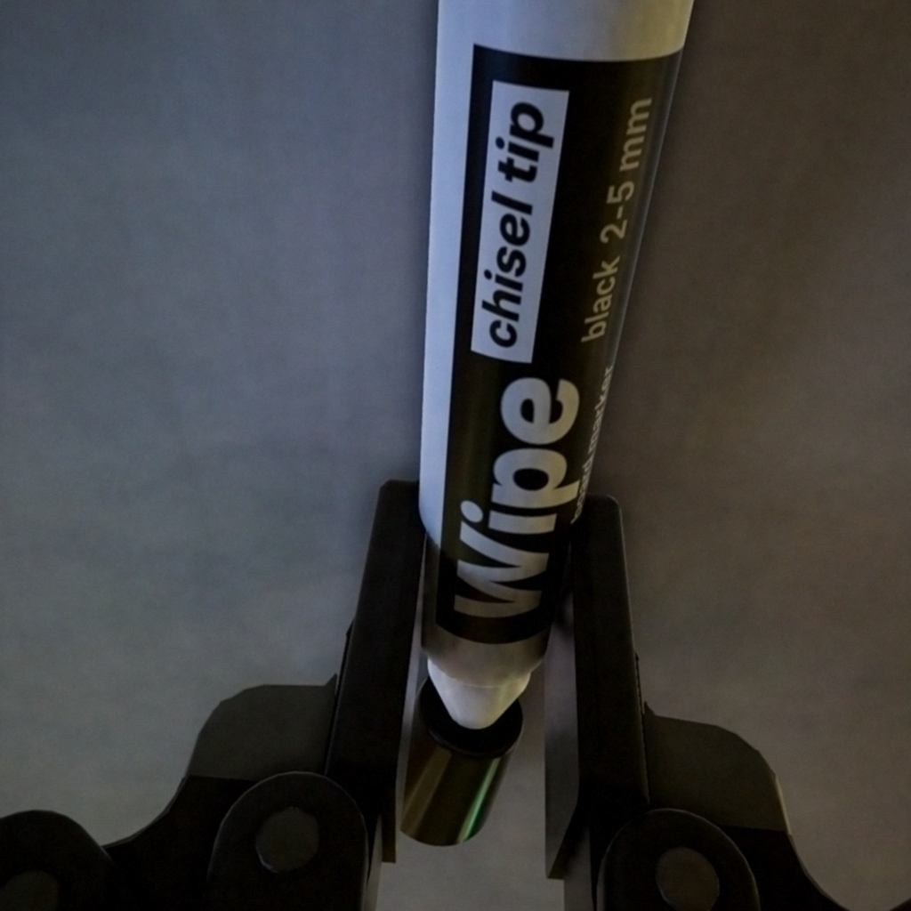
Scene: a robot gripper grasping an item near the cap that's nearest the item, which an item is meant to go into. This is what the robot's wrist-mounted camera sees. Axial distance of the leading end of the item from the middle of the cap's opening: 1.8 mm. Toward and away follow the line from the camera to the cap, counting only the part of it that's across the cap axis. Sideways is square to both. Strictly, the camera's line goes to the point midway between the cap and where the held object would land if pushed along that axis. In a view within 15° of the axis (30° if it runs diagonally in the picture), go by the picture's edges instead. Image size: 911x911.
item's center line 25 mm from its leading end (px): (488, 592)
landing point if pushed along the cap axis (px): (470, 711)
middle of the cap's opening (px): (471, 707)
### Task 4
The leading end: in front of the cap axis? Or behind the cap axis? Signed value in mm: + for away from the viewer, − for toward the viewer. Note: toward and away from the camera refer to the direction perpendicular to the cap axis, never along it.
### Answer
-0.7
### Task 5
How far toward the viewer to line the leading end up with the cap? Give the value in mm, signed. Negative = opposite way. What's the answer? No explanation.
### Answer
-0.7
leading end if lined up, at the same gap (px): (475, 700)
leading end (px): (474, 704)
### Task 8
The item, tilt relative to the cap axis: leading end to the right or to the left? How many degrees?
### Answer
9.8° right
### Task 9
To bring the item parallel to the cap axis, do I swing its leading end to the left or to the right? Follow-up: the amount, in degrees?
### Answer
9.8° left
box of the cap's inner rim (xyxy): [424, 667, 518, 752]
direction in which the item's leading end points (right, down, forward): [-0.06, 0.77, 0.63]
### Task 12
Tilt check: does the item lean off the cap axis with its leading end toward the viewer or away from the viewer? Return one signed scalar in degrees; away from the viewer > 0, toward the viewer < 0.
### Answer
7.1
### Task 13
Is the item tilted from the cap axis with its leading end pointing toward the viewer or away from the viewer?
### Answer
away
